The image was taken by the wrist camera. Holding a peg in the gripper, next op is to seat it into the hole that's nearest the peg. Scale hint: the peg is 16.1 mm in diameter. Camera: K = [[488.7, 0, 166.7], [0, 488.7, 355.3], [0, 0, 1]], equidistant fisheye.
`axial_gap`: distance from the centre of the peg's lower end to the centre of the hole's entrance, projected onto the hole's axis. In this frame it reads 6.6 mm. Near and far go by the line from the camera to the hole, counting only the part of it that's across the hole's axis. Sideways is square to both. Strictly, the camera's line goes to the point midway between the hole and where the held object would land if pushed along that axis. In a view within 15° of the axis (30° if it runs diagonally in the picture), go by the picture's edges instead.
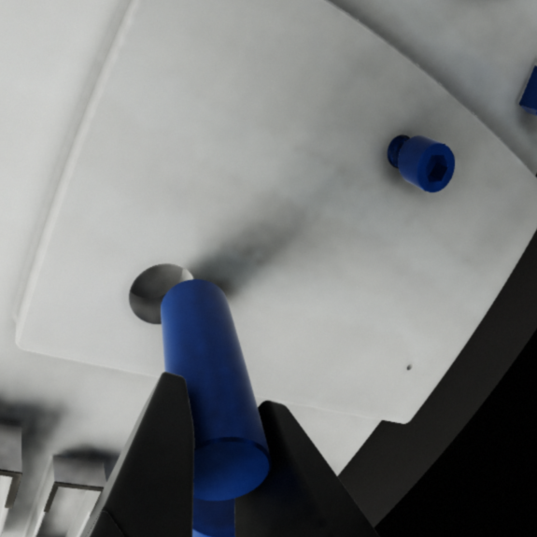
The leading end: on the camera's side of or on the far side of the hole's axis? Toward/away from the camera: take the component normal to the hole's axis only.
far side

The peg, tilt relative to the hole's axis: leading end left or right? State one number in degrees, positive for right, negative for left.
9.6

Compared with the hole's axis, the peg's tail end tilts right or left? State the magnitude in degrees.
left, 9.6°
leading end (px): [194, 308]
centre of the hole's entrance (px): [163, 295]
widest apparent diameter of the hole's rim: 68 px
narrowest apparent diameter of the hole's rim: 58 px
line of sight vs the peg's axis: 32.4°
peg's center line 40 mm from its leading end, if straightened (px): [254, 423]
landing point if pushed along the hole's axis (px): [187, 294]
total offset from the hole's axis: 6 mm
